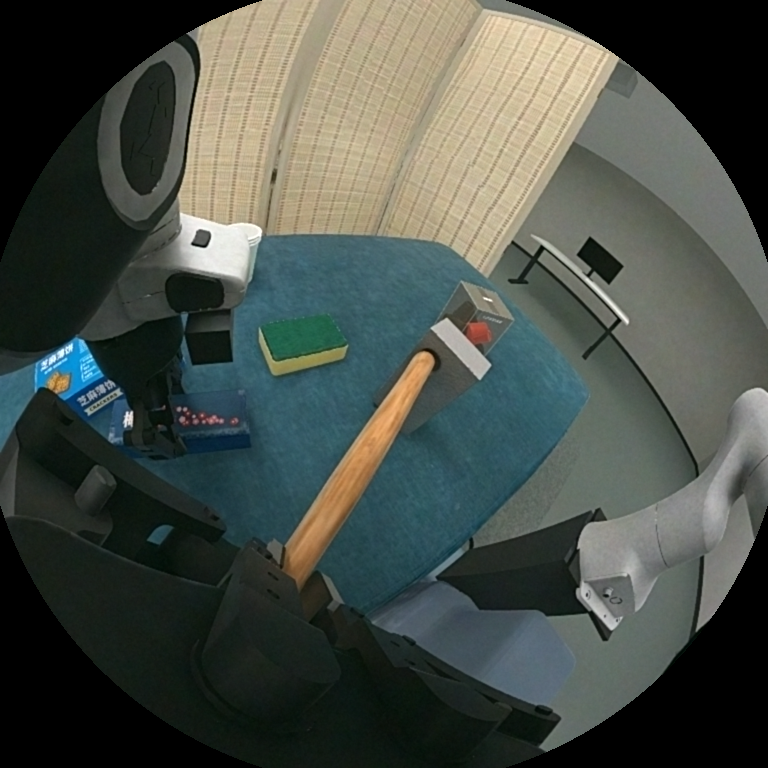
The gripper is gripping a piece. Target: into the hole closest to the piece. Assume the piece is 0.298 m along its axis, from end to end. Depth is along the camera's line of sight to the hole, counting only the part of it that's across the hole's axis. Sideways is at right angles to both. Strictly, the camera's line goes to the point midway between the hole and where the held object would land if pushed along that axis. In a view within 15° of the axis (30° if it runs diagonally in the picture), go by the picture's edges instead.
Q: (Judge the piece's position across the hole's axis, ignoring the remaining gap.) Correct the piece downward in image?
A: Yes
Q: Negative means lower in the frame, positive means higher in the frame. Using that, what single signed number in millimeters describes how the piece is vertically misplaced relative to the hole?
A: +2.5 mm
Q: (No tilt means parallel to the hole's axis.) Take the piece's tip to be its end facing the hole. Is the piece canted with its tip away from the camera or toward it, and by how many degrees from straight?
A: Tip away from the camera, 13°
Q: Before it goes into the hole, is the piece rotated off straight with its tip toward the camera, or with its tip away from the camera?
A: It's rotated with its tip away from the camera.
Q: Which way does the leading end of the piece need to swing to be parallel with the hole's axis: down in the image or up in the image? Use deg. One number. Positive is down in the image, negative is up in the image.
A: 10
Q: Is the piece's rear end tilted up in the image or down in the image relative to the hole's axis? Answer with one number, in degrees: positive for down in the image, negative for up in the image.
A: 10
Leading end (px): [423, 362]
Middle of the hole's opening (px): [427, 362]
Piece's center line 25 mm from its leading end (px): [416, 373]
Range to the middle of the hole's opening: 27.7 cm
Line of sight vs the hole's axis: 40 degrees
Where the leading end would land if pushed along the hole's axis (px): [425, 360]
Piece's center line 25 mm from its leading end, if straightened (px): [409, 373]
